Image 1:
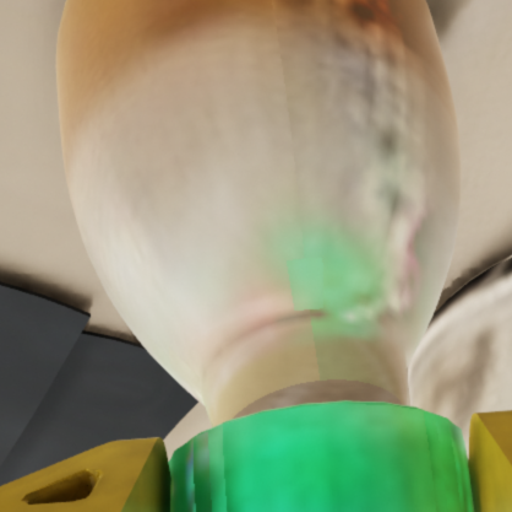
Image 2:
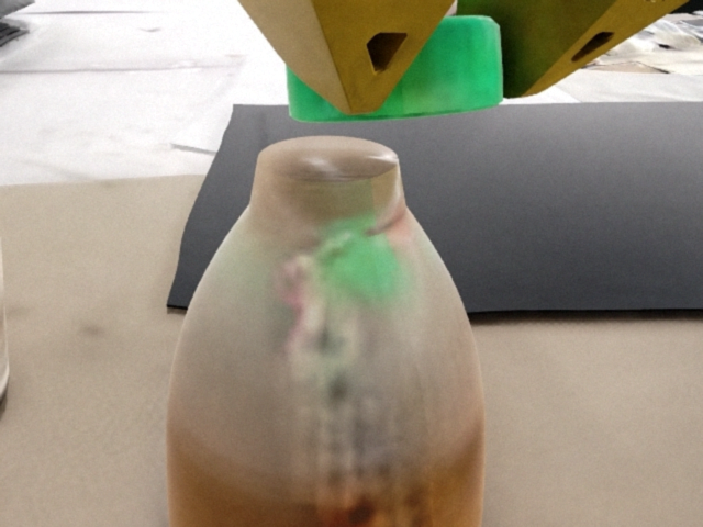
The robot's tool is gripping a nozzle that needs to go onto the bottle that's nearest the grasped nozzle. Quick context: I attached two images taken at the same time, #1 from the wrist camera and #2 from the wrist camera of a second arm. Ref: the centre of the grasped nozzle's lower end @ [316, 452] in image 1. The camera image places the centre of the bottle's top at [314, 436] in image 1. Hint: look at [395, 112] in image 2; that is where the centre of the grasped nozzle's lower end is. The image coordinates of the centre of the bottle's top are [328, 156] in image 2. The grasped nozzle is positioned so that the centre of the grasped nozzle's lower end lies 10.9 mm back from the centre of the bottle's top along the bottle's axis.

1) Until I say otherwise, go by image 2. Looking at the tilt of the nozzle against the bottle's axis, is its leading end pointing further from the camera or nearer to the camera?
nearer

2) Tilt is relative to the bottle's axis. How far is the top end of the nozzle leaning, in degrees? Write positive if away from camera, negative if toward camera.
+12°

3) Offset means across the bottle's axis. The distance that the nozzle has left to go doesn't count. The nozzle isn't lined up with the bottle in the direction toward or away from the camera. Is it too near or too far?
Too near

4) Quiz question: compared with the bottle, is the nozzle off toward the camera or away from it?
Toward it

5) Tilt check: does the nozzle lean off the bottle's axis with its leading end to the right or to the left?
right

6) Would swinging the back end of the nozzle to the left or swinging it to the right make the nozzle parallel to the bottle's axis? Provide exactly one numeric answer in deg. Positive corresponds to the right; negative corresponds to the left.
6

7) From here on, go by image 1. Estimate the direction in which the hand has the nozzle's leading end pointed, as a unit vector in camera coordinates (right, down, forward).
[-0.10, -0.85, 0.52]

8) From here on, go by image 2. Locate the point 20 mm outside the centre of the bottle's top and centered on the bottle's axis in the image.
[328, 36]

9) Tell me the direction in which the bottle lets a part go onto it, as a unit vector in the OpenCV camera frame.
[-0.02, 0.89, 0.46]

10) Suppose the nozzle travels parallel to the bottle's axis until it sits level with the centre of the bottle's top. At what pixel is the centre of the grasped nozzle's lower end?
[391, 179]

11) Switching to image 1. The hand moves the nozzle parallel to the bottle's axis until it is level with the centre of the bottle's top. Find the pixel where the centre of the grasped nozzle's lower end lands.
[302, 369]

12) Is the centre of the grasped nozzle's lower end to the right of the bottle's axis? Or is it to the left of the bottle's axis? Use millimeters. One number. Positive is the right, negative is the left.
-0.1

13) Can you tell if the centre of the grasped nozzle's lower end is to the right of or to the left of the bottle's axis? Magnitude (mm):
left, 0.1 mm

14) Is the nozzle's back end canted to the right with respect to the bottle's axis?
no

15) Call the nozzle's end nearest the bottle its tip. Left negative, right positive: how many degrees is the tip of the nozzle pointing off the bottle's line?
5°
